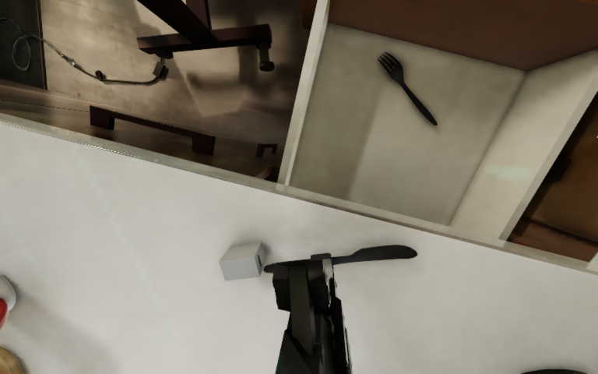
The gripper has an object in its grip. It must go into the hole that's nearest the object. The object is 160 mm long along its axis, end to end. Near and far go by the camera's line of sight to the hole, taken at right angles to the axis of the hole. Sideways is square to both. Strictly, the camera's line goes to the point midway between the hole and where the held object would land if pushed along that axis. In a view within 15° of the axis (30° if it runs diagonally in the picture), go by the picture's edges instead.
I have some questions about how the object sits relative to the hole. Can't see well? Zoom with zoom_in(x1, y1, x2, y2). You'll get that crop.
zoom_in(210, 210, 310, 310)
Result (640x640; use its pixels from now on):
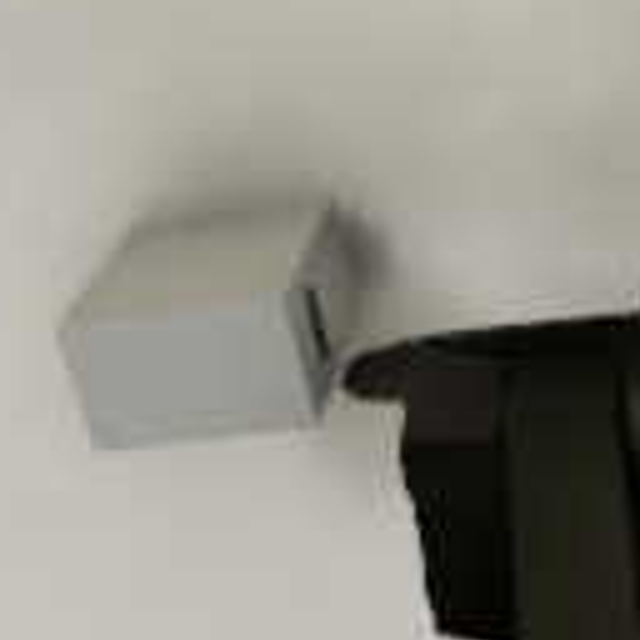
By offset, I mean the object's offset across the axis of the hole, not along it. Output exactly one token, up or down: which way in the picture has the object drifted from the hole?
down
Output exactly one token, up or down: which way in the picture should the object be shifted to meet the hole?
up
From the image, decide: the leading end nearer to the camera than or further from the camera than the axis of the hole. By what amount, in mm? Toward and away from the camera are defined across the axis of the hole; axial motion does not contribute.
Unclear from this view: somewhere between 3.0 mm further and 13.0 mm further. A closer look or another angle would help.
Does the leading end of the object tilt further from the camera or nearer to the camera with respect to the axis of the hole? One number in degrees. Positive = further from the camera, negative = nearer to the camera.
0
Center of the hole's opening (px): (317, 323)
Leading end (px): (342, 380)
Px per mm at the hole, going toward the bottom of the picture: 6.3
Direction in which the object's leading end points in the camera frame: [-0.98, 0.17, 0.10]
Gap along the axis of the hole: 2.5 mm
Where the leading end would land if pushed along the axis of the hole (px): (328, 382)
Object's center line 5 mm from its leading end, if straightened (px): (371, 377)
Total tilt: 1°
